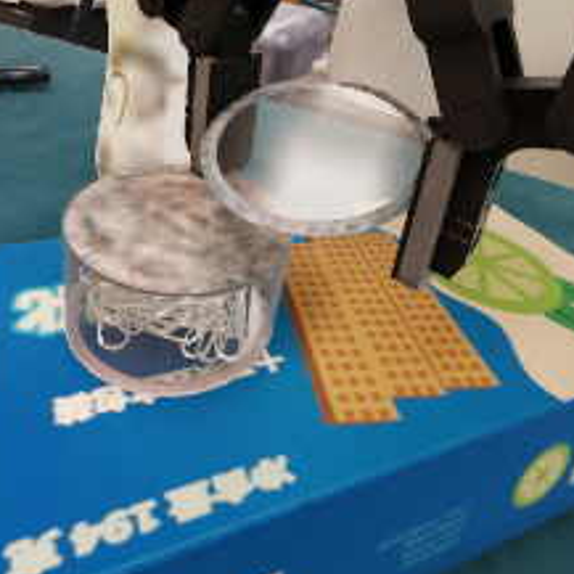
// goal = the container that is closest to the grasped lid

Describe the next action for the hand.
Swing the grasped lid's upper end 10.5 degrees right and 16.6 degrees farther from the camera, pivoting on its lower end. Move the grasped lid 32.4 mm left and 10.1 mm closer to the camera. Then slide it straight on.
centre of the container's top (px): (182, 216)
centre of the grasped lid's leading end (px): (316, 159)
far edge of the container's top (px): (201, 164)
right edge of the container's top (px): (295, 233)
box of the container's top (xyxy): [61, 163, 294, 296]
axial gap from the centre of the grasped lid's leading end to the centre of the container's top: 16.8 mm
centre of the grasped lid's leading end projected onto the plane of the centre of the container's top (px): (306, 213)
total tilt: 19.5 degrees
